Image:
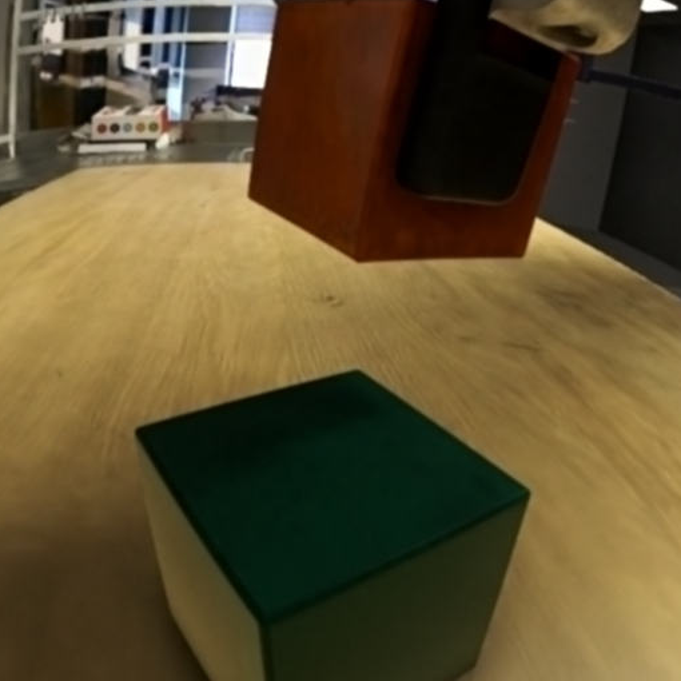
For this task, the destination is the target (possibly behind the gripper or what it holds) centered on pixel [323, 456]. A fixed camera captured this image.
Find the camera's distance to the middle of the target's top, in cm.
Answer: 9.5 cm

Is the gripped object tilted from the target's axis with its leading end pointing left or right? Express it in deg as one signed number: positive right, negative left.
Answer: -5

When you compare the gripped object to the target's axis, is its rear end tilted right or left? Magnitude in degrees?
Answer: 5 deg right

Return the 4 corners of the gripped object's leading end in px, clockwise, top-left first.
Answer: (244, 199), (399, 200), (525, 260), (356, 265)

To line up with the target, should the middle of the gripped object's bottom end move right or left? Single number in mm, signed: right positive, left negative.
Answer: -7

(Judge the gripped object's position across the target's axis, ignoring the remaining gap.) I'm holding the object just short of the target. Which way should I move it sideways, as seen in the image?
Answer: Left.

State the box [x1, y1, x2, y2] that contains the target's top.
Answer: [131, 366, 536, 622]

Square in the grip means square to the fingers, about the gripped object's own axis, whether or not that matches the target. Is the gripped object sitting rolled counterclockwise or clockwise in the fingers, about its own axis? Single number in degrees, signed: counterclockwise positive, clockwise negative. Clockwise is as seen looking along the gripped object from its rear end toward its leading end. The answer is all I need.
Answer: -1

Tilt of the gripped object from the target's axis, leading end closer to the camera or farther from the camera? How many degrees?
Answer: 3 deg farther

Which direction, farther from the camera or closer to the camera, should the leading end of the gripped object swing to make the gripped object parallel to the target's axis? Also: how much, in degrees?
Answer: 3 deg closer

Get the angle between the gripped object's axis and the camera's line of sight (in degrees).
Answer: 76

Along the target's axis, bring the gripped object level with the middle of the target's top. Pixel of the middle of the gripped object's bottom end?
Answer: (366, 377)

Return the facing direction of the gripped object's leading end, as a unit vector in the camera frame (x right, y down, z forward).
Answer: [-0.21, 0.80, 0.57]

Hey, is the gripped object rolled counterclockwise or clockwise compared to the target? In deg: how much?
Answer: 0 deg

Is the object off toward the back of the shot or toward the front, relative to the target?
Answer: Toward the back

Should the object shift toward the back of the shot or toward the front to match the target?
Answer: Toward the front

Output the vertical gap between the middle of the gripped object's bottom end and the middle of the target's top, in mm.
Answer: 32

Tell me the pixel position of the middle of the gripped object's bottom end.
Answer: (382, 225)
